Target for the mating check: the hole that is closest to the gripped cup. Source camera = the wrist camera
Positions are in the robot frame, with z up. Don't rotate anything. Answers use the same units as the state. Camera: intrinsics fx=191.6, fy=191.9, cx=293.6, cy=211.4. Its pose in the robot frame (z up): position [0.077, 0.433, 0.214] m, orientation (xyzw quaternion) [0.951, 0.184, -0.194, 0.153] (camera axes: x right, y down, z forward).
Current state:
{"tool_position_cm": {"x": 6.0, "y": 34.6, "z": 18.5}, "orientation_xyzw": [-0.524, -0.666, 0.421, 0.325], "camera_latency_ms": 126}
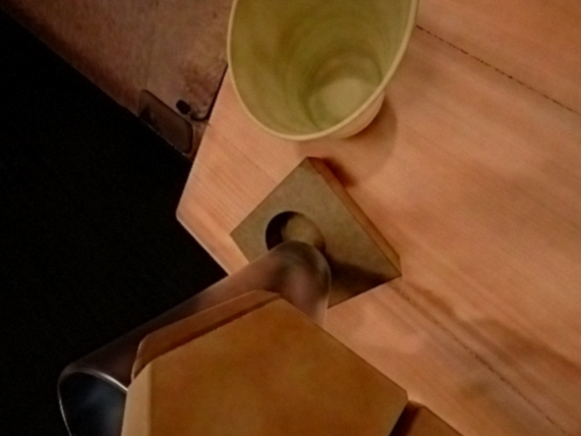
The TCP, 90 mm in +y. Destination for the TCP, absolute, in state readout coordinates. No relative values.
{"x": 6.0, "y": 43.6, "z": 18.5}

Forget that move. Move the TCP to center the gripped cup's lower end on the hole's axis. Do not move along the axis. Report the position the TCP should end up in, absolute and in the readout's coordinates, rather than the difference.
{"x": 4.3, "y": 35.1, "z": 18.5}
